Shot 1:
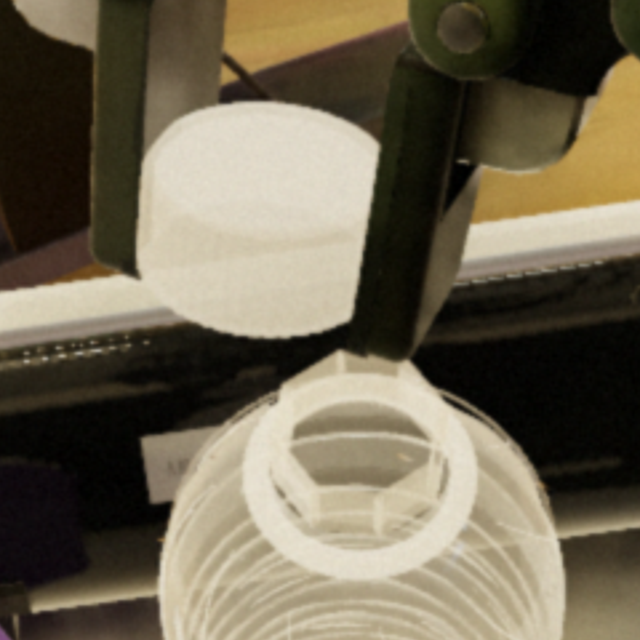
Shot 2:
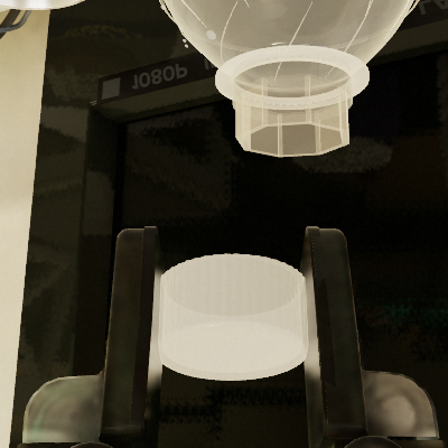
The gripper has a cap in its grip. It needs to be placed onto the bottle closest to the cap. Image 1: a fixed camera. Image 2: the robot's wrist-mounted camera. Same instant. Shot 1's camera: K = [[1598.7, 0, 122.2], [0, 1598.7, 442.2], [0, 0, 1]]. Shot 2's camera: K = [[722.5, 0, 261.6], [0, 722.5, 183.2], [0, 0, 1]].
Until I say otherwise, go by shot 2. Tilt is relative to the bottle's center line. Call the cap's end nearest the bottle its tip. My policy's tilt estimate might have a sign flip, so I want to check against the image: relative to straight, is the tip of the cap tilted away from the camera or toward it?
The tip is tilted away from the camera.
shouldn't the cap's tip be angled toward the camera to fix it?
yes
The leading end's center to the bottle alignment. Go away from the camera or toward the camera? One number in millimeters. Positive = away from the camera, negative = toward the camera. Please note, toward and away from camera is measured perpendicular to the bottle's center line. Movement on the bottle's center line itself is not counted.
+0.5
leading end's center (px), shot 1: (260, 261)
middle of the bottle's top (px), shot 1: (360, 425)
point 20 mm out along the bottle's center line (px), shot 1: (360, 340)
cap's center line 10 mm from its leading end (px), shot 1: (267, 189)
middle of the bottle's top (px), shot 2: (293, 140)
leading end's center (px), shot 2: (232, 289)
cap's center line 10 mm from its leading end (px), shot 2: (232, 338)
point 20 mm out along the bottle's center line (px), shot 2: (296, 237)
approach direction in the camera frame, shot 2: [-0.01, -0.97, 0.25]
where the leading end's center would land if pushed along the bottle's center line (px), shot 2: (232, 140)
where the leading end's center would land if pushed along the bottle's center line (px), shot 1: (271, 396)
